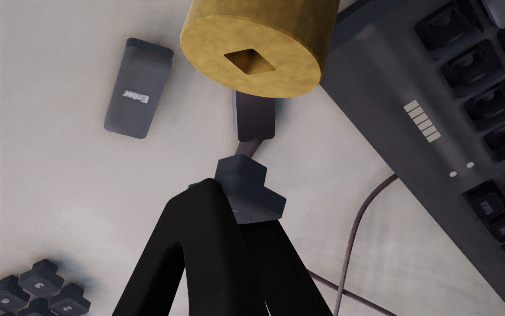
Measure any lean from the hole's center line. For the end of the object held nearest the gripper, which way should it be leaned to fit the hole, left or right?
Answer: left
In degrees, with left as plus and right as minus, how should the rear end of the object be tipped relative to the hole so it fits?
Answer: +3°
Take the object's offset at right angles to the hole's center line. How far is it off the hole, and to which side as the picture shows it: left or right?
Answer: 4.9 mm to the right
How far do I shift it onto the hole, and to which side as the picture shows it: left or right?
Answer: 4.9 mm to the left
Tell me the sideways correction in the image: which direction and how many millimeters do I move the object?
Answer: Left, 4.9 mm
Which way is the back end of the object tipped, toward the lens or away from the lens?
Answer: Toward the lens
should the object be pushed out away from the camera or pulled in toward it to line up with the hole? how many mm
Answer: pulled in toward the camera, 3.2 mm
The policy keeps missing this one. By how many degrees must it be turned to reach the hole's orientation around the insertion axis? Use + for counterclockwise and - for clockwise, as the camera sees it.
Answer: -8°
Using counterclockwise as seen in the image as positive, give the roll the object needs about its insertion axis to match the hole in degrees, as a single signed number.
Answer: -8
